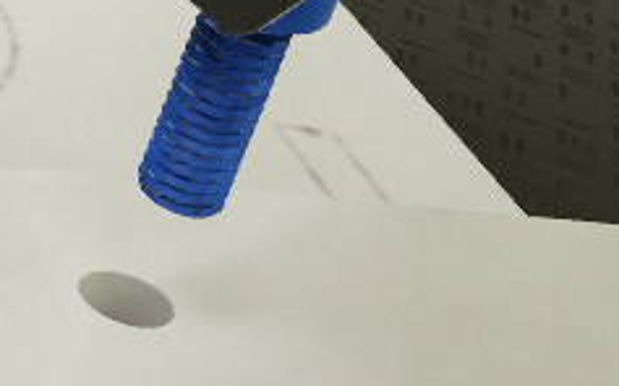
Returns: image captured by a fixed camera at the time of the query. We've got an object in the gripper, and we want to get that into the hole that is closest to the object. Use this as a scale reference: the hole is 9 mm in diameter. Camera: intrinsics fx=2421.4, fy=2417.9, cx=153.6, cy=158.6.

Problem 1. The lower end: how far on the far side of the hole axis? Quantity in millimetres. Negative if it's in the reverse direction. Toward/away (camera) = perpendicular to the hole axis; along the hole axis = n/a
-1.2

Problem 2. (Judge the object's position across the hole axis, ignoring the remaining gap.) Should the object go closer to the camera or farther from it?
Farther

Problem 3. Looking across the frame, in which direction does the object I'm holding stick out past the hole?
To the right.

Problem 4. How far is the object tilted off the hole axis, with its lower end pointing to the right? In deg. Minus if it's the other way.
-1
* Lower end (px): [179, 190]
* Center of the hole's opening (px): [126, 297]
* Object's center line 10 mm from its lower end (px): [217, 96]
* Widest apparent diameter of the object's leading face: 94 px
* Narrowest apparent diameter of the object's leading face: 46 px
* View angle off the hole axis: 61 degrees
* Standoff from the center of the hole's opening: 12.6 mm
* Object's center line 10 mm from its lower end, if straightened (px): [216, 92]
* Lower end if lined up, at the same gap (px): [170, 180]
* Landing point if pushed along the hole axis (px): [135, 308]
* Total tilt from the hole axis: 4 degrees
